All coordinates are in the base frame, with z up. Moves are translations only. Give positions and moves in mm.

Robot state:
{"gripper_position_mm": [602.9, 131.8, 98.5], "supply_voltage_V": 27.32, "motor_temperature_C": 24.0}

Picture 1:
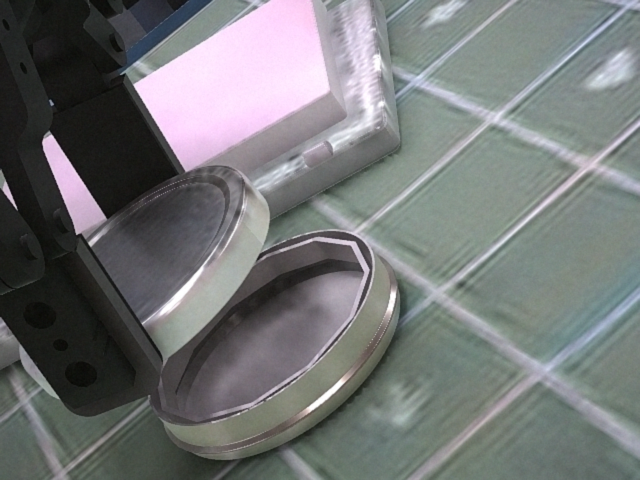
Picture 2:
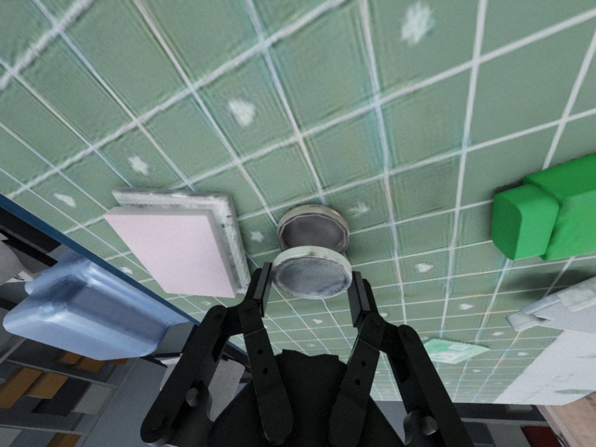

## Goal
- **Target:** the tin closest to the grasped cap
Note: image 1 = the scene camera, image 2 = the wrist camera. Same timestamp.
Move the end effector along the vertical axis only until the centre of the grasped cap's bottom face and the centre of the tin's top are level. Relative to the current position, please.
[0.0, 0.0, -21.1]
